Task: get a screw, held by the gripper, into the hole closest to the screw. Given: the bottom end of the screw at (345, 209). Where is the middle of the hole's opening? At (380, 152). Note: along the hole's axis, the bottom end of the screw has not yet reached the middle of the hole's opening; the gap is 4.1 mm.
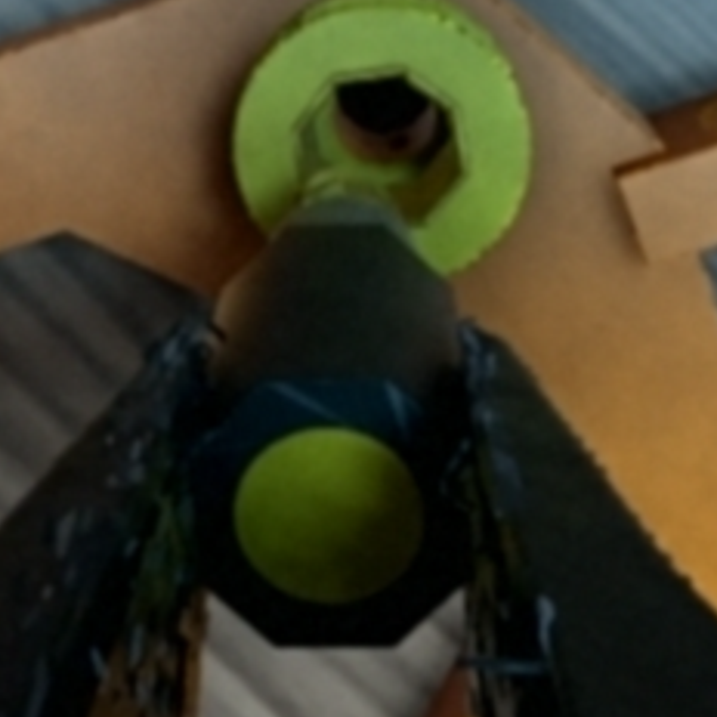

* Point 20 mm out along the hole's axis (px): (379, 221)
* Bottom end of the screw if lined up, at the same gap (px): (380, 164)
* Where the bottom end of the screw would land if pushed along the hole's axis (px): (346, 196)

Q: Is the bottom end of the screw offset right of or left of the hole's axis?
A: Left

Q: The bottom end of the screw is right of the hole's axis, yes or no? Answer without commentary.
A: No

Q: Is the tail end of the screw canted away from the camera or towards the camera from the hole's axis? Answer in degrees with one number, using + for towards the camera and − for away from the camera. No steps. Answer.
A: 0

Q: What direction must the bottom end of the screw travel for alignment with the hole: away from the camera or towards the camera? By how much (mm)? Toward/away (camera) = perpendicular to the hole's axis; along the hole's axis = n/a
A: Towards, 6 mm

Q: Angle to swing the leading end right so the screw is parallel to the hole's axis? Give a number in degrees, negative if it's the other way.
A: +1
